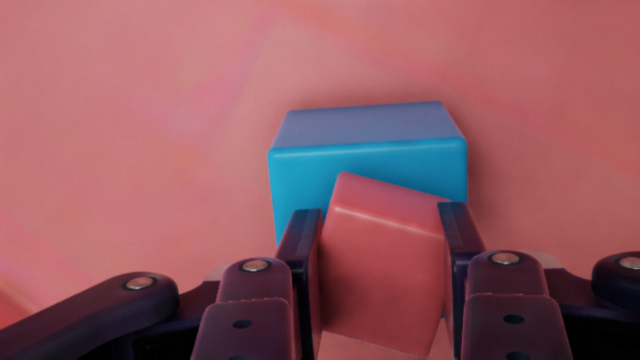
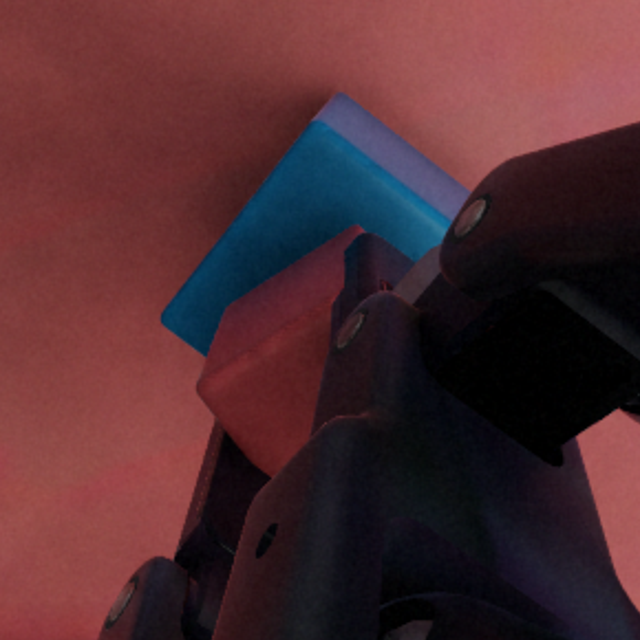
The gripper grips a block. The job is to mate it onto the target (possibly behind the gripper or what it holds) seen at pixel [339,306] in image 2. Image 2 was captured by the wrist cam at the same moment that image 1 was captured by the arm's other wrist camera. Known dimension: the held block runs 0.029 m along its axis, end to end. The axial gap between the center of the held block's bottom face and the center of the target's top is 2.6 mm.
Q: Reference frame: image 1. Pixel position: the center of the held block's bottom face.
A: (381, 237)
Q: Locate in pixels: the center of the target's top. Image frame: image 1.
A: (371, 238)
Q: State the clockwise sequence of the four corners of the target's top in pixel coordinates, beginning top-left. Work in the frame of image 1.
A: (265, 151), (467, 139), (469, 319), (284, 327)
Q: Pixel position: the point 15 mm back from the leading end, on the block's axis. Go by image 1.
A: (380, 259)
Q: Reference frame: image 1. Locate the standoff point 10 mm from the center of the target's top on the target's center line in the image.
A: (372, 255)
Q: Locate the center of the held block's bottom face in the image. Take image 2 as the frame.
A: (335, 326)
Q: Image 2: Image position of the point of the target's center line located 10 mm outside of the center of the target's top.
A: (334, 329)
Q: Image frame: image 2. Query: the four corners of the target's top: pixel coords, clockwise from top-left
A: (313, 118), (534, 289), (363, 480), (154, 323)
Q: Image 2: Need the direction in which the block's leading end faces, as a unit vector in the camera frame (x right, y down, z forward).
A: [-0.01, -0.19, 0.98]
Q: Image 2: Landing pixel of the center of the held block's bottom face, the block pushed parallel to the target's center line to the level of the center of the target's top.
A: (337, 321)
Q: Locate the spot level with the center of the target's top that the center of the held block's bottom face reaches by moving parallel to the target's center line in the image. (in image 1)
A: (380, 233)
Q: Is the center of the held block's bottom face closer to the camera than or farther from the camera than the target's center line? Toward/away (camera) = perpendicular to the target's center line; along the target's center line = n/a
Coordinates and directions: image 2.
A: farther
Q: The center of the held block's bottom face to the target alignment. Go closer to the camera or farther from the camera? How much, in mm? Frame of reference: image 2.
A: 2.8 mm closer
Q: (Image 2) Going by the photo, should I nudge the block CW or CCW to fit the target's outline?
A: Nudge it 18° CCW.
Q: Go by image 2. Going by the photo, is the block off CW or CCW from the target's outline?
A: It's off 18° CW.
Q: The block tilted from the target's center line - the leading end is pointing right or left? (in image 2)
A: left
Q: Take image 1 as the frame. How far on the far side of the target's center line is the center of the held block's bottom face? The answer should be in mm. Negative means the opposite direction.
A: -1.3
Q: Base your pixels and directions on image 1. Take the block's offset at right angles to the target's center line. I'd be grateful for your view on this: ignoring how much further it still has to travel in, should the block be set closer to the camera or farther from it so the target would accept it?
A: farther
